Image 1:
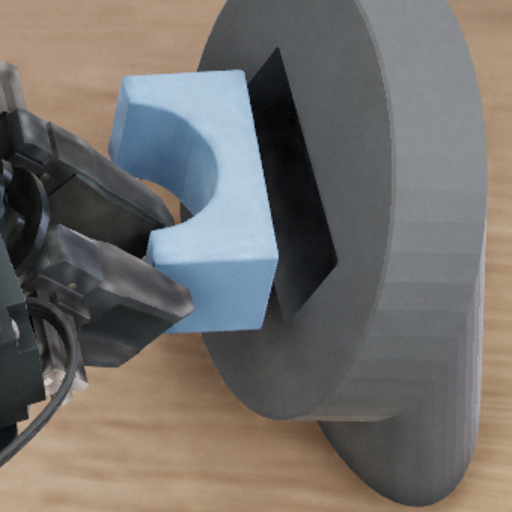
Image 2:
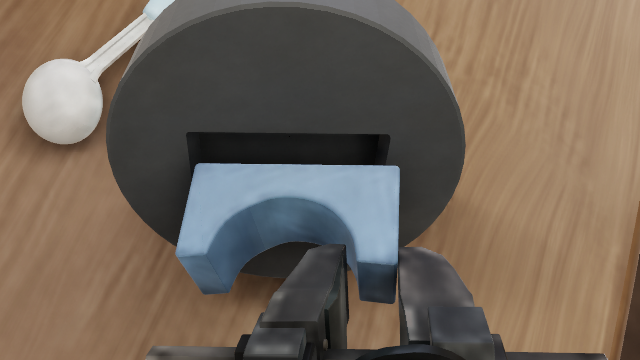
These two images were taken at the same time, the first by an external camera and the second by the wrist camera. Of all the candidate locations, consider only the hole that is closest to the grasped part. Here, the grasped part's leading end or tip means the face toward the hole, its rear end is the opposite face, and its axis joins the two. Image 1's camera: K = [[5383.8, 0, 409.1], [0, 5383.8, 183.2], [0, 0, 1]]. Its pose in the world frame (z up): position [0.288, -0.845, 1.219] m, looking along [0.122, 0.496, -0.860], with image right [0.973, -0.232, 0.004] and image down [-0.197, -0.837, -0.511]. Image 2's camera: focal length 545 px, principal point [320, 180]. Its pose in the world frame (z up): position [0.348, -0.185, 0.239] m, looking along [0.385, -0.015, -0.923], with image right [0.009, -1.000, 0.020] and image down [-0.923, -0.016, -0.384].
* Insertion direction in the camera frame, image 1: [0.88, 0.03, 0.48]
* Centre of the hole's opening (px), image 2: [287, 171]
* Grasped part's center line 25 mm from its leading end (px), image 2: [289, 261]
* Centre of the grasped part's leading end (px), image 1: [253, 198]
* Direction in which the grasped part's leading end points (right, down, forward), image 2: [0.11, -0.83, 0.55]
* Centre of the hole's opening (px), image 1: [281, 185]
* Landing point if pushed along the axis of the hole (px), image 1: [286, 199]
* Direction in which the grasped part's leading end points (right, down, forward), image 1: [0.97, -0.01, 0.22]
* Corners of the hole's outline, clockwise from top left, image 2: [181, 131], [390, 134], [380, 205], [195, 203]
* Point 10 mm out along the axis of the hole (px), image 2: [286, 191]
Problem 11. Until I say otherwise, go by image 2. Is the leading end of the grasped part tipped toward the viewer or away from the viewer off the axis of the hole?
Toward
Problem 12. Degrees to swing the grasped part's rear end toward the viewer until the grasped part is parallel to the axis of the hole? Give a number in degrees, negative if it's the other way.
14.7
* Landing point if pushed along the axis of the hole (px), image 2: [300, 170]
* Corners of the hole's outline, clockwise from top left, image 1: [277, 41], [338, 262], [286, 330], [227, 111]
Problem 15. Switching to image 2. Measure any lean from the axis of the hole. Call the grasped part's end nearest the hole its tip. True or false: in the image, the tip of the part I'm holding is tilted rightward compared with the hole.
True
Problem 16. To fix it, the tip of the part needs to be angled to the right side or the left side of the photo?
It needs to be angled to the left side.
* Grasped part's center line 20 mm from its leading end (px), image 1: [173, 199]
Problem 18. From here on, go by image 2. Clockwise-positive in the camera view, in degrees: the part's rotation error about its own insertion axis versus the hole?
-8.4°
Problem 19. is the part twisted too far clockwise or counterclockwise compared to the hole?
counterclockwise
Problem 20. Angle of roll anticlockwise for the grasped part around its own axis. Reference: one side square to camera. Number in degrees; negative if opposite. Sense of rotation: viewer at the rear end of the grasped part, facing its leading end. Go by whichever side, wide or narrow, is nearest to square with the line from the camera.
14.3
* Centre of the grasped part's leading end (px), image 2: [300, 189]
